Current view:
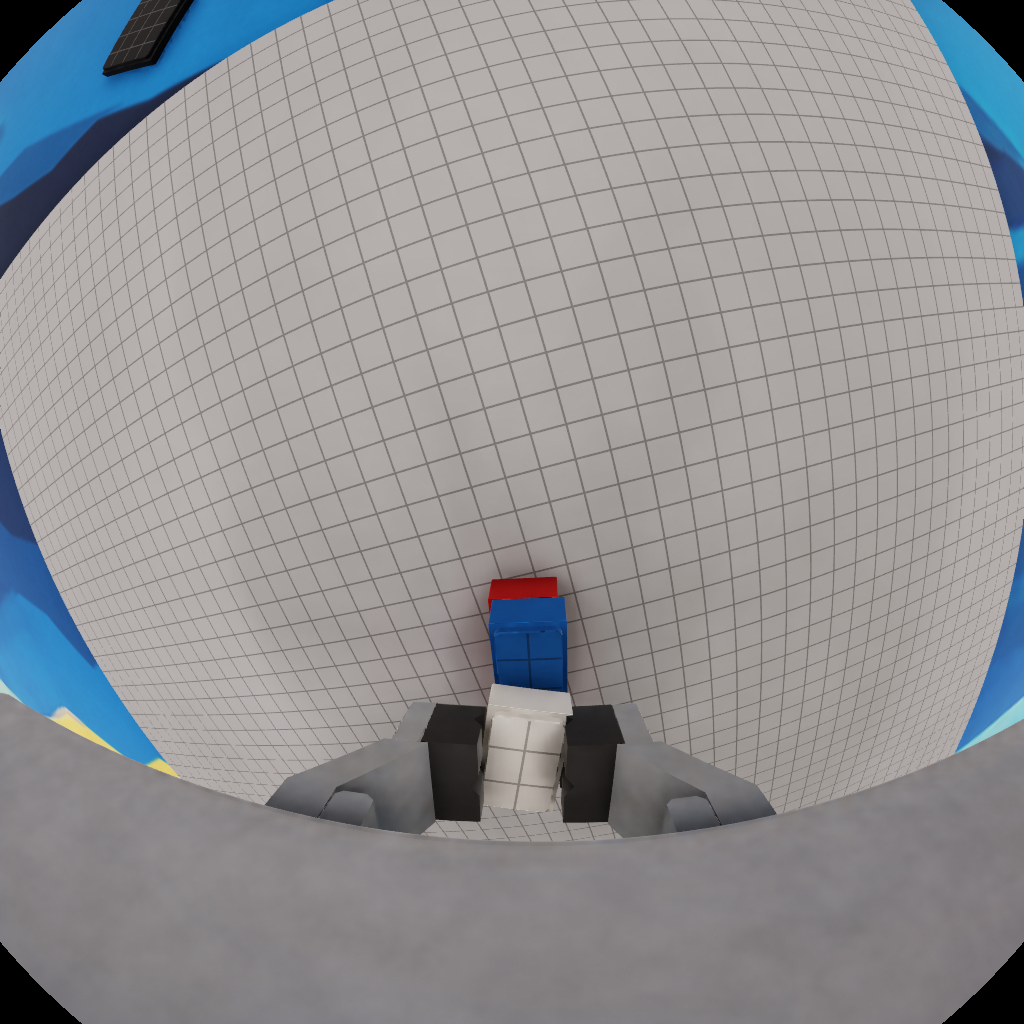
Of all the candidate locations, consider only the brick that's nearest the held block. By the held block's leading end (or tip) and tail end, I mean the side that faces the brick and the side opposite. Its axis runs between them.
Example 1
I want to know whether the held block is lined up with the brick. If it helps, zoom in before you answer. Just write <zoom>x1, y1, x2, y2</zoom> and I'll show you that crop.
<zoom>350, 540, 640, 830</zoom>
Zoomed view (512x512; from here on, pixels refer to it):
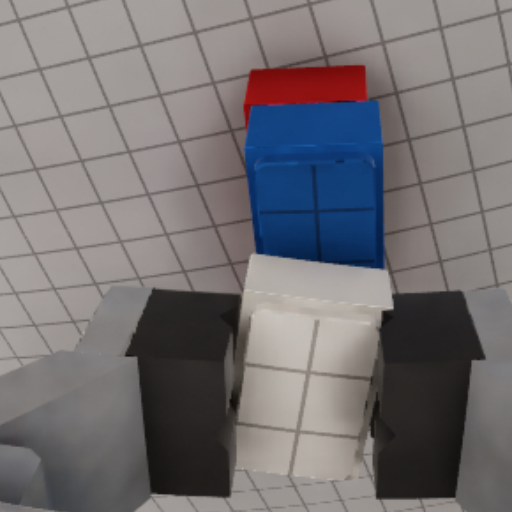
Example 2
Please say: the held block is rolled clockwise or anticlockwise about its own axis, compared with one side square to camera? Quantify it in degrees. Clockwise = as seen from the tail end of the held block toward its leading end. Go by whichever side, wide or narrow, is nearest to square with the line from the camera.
5.8 degrees clockwise
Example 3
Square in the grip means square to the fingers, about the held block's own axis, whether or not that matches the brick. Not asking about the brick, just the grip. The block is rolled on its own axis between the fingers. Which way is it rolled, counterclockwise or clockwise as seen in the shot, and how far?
Clockwise, 7.5°
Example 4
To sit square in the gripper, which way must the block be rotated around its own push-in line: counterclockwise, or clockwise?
It must be rotated counterclockwise, by 7.5 degrees.
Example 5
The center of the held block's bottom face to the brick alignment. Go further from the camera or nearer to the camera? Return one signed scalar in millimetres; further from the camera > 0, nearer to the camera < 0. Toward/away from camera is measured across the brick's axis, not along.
0.3
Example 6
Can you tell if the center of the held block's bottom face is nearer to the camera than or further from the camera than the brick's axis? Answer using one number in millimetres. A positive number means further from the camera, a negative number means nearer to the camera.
-0.3
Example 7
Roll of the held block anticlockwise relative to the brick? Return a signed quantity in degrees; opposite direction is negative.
-10.6
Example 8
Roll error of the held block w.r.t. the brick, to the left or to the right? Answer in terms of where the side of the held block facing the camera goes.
Right
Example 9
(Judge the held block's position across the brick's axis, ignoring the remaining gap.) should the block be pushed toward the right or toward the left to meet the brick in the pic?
toward the right
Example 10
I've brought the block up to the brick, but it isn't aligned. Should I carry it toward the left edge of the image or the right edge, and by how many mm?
The right edge, 1.9 mm
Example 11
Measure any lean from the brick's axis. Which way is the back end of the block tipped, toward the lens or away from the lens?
Toward the lens
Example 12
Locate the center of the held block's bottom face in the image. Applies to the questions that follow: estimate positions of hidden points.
[305, 349]
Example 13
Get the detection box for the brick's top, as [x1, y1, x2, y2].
[250, 159, 378, 419]
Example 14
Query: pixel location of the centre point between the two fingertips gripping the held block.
[307, 339]
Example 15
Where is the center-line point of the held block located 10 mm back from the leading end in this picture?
[303, 394]
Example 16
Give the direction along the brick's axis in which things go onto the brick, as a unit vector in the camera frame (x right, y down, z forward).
[0.05, -0.33, 0.94]
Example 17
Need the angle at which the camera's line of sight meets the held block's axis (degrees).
30.7
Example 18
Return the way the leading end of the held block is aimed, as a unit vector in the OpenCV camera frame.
[0.04, -0.05, 1.00]
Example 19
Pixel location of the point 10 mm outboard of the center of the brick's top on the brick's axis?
[321, 367]
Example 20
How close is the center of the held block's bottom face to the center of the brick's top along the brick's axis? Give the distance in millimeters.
7.4 mm
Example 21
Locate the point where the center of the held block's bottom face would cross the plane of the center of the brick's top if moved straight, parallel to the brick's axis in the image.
[307, 307]
